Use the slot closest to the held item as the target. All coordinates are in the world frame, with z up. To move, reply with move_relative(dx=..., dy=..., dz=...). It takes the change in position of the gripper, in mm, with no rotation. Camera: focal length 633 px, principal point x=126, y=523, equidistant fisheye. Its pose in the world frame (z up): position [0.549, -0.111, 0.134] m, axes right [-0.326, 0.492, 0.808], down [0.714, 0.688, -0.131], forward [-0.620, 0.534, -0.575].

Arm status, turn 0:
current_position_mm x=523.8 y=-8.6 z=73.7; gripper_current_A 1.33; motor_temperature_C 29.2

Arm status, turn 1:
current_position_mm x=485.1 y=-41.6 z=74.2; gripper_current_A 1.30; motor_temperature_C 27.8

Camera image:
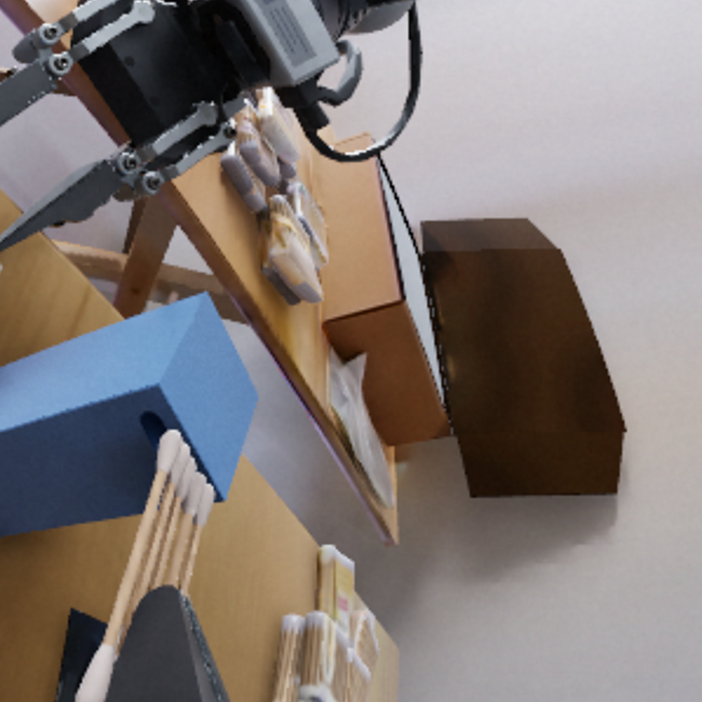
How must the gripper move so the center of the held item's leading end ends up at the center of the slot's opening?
move_relative(dx=-4.0, dy=-2.0, dz=-6.9)
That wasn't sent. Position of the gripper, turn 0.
x=523.8 y=-8.6 z=73.7
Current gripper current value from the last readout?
1.30 A
